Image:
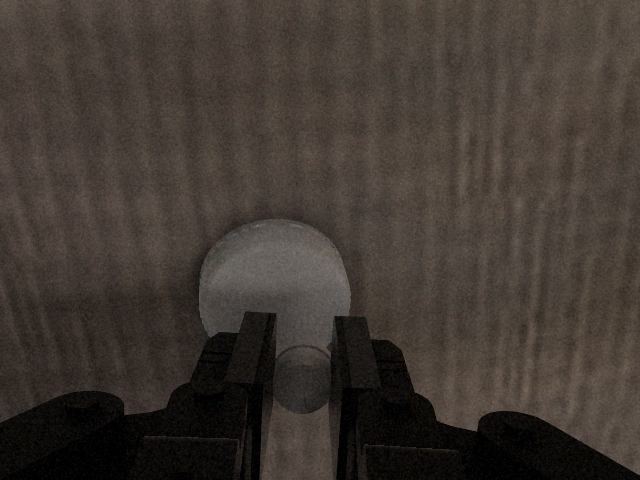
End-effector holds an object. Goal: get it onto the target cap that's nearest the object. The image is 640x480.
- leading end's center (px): [303, 367]
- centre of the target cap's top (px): [276, 309]
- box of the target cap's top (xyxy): [201, 244, 350, 369]
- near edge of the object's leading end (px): [299, 339]
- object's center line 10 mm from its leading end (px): [302, 389]
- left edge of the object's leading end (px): [272, 371]
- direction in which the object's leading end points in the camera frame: [0.01, -0.30, 0.95]
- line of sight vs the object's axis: 27 degrees
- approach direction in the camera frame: [-0.14, -0.47, 0.87]
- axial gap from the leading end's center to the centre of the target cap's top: 21.0 mm
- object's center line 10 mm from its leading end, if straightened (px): [309, 396]
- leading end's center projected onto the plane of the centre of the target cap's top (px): [293, 315]
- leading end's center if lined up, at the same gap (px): [284, 361]
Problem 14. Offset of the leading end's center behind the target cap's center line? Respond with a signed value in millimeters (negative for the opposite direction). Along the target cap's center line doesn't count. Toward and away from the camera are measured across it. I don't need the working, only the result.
2.7
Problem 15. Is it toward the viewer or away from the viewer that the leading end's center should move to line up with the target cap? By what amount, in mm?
2.7 mm toward
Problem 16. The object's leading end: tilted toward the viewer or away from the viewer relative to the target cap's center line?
away
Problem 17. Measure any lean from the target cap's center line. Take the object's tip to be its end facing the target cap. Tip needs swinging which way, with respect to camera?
Toward the camera.
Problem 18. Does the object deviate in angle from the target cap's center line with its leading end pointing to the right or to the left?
right
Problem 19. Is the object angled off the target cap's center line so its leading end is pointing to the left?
no
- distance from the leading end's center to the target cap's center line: 4.8 mm
